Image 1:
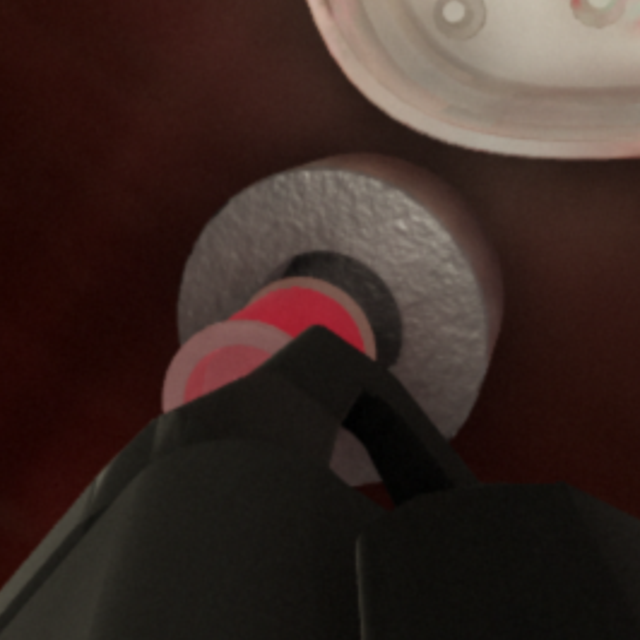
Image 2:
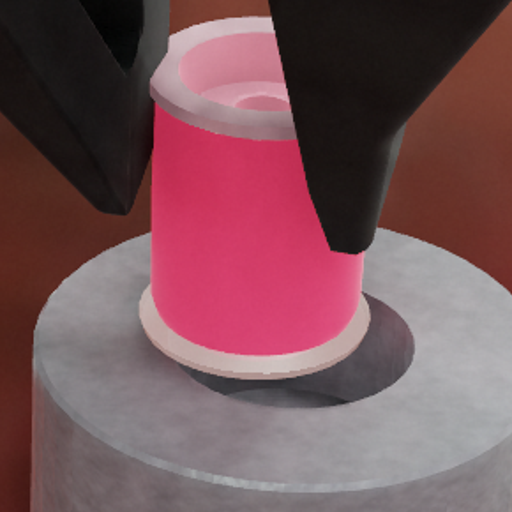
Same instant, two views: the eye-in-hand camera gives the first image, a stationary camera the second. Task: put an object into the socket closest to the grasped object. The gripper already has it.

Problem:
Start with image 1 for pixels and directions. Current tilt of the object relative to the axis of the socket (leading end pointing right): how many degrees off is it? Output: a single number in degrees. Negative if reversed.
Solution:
0

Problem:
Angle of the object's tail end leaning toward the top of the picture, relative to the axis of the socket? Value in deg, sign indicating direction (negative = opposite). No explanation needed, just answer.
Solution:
0

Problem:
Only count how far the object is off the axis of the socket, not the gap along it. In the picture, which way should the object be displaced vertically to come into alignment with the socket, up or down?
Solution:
Up
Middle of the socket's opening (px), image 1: [325, 328]
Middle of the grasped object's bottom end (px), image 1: [305, 347]
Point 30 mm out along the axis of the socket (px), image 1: [261, 390]
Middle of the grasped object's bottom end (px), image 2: [254, 318]
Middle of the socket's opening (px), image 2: [291, 340]
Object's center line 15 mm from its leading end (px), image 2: [260, 186]
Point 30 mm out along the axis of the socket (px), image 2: [307, 69]
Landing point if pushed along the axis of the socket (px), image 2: [253, 332]
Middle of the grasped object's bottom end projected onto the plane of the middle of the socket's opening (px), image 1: [308, 345]
